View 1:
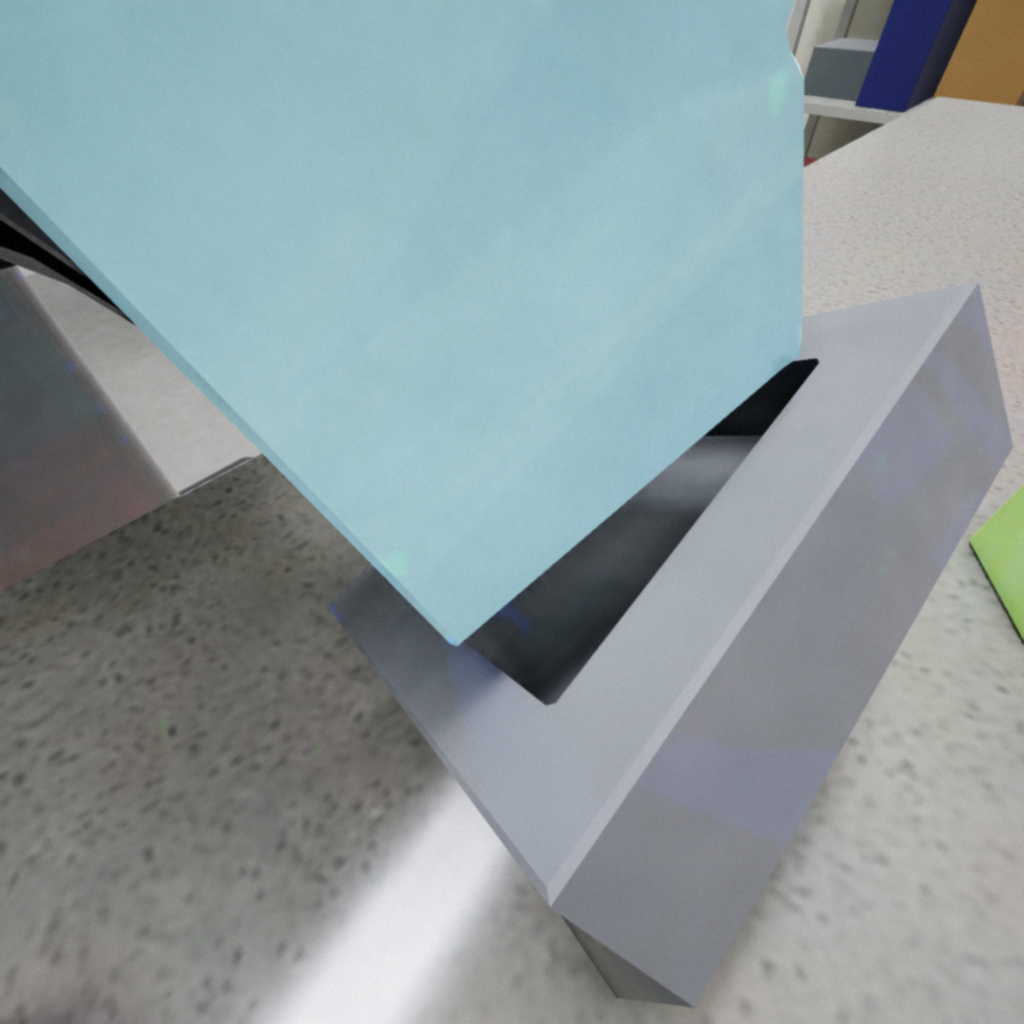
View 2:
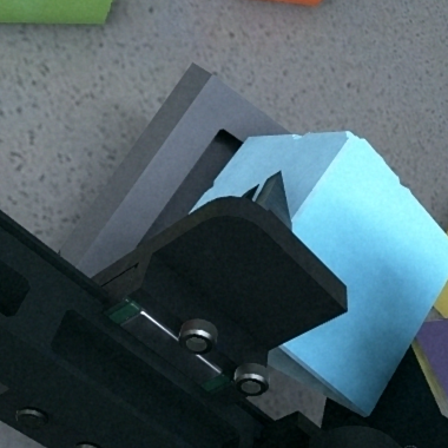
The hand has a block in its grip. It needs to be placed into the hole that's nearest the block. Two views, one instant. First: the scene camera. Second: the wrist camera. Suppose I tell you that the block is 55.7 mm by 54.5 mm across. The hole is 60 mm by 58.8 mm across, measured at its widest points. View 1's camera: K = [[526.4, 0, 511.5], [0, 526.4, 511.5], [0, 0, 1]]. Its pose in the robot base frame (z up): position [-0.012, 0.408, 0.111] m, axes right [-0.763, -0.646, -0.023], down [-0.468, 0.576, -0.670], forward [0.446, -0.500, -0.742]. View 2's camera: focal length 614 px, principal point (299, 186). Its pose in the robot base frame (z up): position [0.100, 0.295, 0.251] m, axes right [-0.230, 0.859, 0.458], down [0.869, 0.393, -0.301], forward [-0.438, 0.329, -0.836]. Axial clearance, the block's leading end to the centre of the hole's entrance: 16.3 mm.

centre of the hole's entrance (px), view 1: (559, 489)
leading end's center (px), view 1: (514, 411)
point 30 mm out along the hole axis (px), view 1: (449, 339)
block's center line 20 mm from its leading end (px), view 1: (455, 290)
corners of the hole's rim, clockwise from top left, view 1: (563, 391), (823, 357), (550, 709), (382, 578)
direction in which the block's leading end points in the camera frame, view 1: [0.37, 0.63, 0.69]
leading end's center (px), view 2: (254, 249)
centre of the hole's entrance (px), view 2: (235, 237)
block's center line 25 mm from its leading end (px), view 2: (294, 259)
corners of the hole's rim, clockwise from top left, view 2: (221, 127), (338, 208), (248, 332), (119, 269)
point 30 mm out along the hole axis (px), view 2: (264, 274)
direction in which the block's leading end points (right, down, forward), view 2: [-0.56, -0.04, 0.83]
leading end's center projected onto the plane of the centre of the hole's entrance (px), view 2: (239, 230)
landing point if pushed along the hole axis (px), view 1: (570, 489)

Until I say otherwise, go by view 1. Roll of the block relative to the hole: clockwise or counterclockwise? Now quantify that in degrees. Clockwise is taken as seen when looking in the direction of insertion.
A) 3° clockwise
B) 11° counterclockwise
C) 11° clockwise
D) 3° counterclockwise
C

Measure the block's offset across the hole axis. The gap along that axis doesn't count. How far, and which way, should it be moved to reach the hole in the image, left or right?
1.5 mm left

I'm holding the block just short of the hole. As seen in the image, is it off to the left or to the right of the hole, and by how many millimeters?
To the right, 1.5 mm

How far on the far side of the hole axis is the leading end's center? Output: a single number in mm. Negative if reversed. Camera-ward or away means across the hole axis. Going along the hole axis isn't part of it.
-2.3

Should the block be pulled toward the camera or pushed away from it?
pushed

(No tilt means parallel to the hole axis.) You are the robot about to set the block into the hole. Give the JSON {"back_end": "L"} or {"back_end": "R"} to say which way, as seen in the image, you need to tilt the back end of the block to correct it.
{"back_end": "L"}

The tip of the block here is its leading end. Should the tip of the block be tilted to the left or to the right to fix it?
The tip should be tilted to the right.

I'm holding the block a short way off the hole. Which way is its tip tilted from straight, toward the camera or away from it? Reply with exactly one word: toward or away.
away

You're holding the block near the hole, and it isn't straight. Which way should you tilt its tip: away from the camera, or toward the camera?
toward
